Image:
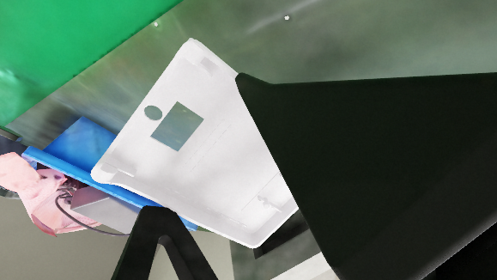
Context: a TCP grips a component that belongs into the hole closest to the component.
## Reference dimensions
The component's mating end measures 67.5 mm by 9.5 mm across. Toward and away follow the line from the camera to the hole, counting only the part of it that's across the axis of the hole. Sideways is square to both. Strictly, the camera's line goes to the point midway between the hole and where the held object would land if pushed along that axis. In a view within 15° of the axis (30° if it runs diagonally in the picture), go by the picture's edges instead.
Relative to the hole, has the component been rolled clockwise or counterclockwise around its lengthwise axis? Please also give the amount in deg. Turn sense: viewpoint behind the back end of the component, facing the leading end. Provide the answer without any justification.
Counterclockwise, 5°

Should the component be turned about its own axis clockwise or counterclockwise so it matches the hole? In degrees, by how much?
Clockwise, 5°

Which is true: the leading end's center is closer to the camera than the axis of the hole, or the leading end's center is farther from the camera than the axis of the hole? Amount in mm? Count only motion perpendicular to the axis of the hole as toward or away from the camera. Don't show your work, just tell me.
Closer, 2.9 mm

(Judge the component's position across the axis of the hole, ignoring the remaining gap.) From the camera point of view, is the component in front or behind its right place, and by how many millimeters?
In front, 2.9 mm

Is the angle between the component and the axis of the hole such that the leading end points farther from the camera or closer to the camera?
Closer
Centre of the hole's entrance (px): (301,222)
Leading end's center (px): (294,204)
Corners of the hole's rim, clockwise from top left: (251,241), (347,184), (358,200), (255,259)
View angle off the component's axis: 51°
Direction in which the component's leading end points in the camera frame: [0.72, 0.53, 0.44]
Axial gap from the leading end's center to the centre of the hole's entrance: 19.8 mm
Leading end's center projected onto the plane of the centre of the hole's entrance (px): (309,218)
